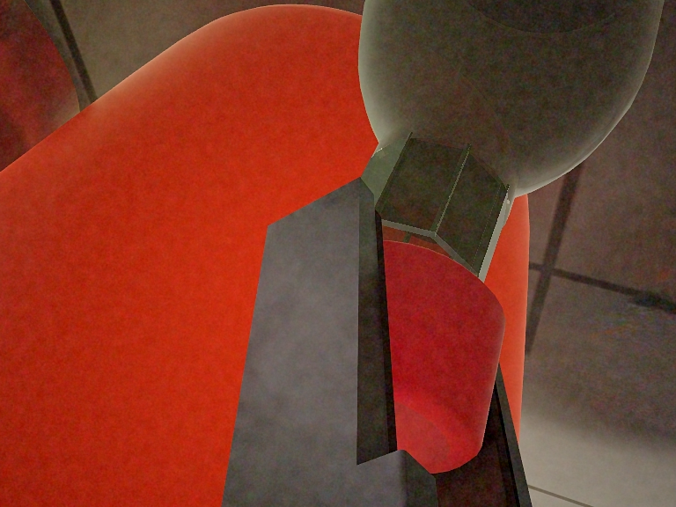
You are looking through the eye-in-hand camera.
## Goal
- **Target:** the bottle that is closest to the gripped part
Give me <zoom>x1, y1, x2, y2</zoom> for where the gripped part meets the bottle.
<zoom>280, 130, 580, 430</zoom>
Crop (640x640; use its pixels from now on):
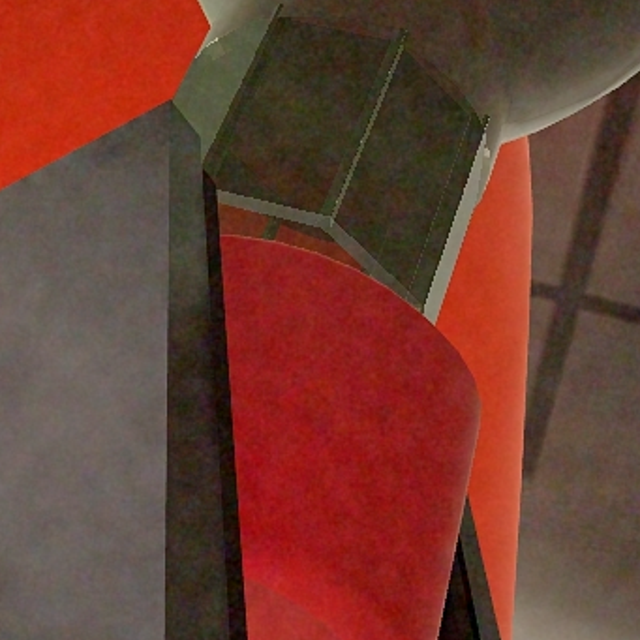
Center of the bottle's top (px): [260, 306]
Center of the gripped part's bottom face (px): [269, 356]
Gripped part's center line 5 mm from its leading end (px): [252, 412]
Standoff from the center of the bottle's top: 4 mm
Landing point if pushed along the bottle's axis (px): [286, 314]

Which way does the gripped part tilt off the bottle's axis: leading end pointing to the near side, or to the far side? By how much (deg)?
0°

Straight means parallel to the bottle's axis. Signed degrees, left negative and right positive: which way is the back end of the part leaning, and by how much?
+5°
